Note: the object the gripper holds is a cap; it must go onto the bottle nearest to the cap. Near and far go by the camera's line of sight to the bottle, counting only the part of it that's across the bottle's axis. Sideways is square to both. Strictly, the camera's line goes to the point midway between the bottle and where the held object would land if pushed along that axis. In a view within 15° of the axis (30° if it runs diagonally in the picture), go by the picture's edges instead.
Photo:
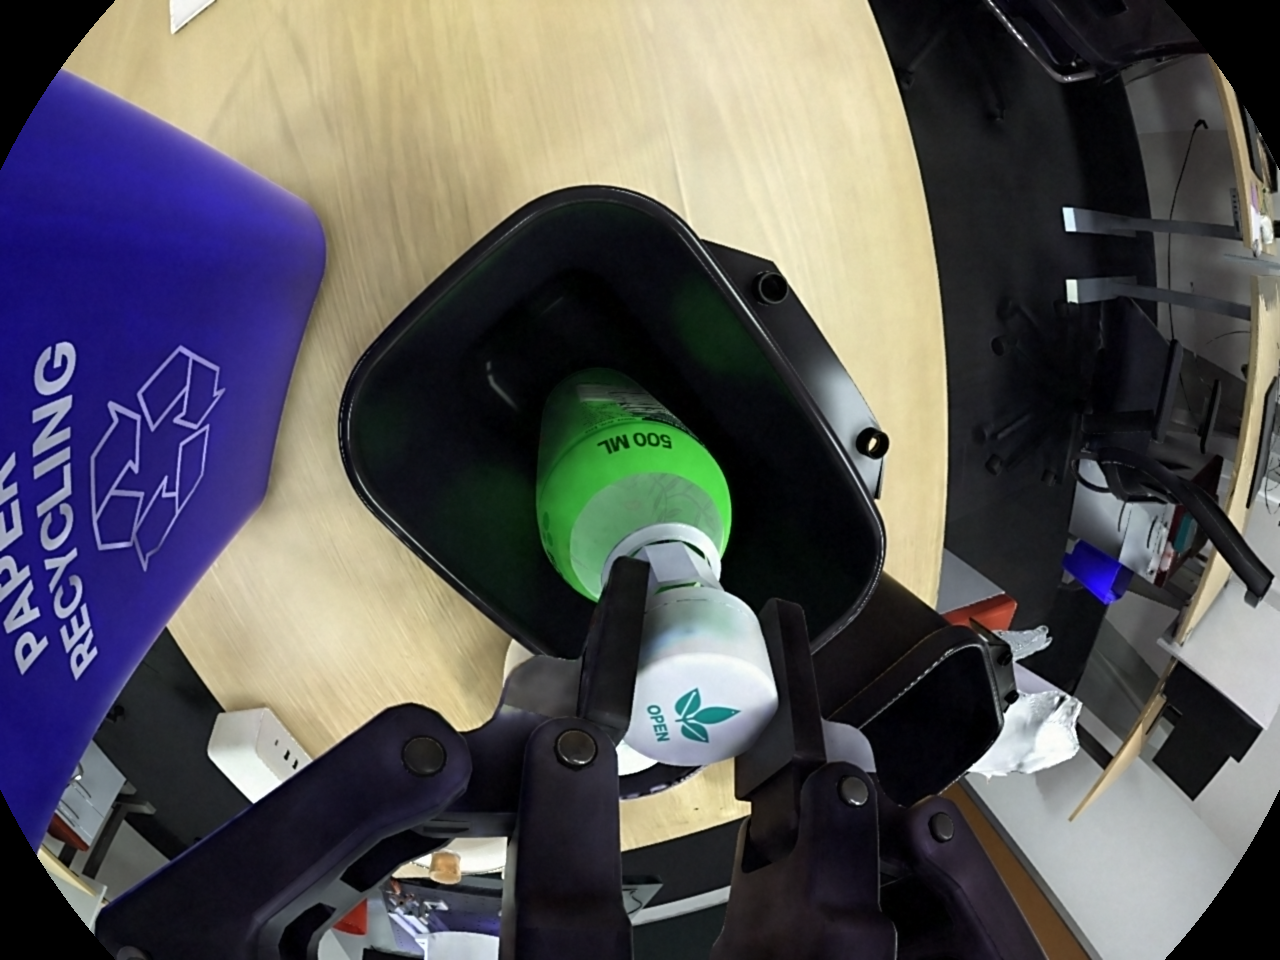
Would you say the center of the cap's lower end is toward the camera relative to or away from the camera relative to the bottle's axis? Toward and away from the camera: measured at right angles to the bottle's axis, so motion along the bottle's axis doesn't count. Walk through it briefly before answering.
Leading end at x=689, y=645, bottle at x=679, y=620
Gap along the axis ≈ 12.3 mm
Pushed straight on, it lands at x=675, y=611
Its miss has a component of 9.5 px toward the camera
Scale that way ≈ 3.39 px/mm
Offset = 9.5 / 3.39 = 2.8 mm
Answer: Toward
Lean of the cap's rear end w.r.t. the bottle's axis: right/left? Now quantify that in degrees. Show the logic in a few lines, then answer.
Leading end at x=689, y=645
20 mm back along its center line: x=695, y=715
If it were straight, that would be at x=719, y=713
The difference has a component of 22.3 px left
At about 5.76 px/mm, that's 22.3 / 5.76 = 3.9 mm
Its rear end leans asin(3.9 / 20) = 11° that way, so its leading end points right
Answer: 11° left
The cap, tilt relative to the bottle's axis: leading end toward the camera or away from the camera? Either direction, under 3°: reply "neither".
Away
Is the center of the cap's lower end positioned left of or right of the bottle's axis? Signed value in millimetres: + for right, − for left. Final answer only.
-0.1
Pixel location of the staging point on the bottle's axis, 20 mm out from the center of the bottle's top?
x=704, y=677
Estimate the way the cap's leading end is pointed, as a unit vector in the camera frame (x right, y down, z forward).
[0.03, -0.34, 0.94]
